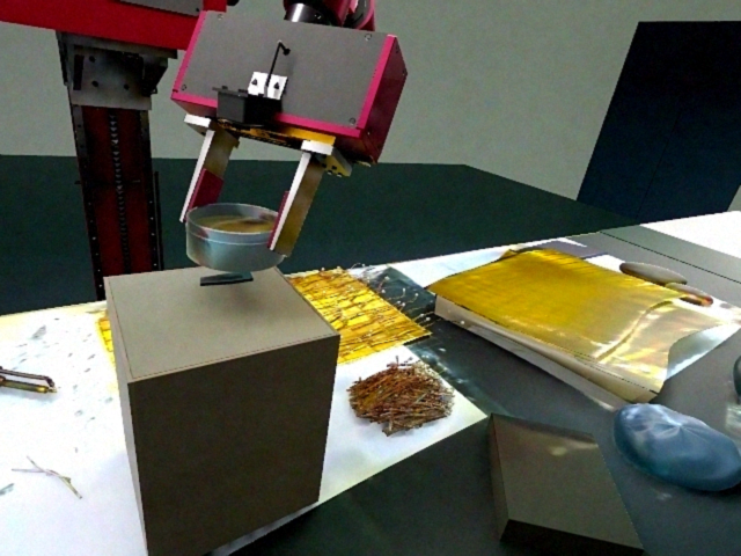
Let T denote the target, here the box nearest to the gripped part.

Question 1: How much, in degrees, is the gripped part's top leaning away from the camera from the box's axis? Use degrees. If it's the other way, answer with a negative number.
1

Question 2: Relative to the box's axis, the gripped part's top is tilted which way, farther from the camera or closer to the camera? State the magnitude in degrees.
farther, 1°

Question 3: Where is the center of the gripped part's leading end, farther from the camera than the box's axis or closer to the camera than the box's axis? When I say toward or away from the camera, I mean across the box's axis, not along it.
farther

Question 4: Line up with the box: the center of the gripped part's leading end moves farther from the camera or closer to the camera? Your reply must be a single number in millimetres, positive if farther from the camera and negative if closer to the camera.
-18.7

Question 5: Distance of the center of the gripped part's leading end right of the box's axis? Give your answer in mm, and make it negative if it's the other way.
13.8

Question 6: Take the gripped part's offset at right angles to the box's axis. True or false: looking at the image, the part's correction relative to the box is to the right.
False

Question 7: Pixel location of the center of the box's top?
(217, 304)

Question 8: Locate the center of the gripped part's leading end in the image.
(237, 253)

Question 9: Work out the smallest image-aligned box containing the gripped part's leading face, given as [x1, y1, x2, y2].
[186, 237, 284, 273]

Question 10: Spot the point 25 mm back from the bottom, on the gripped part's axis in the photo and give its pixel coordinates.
(238, 222)

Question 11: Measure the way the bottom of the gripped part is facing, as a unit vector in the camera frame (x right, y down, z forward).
[-0.15, 0.90, 0.40]

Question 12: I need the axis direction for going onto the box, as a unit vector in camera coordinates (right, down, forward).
[-0.14, 0.90, 0.42]

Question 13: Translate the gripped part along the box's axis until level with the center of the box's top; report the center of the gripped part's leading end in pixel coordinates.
(236, 292)

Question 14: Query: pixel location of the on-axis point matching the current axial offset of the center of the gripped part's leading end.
(217, 263)
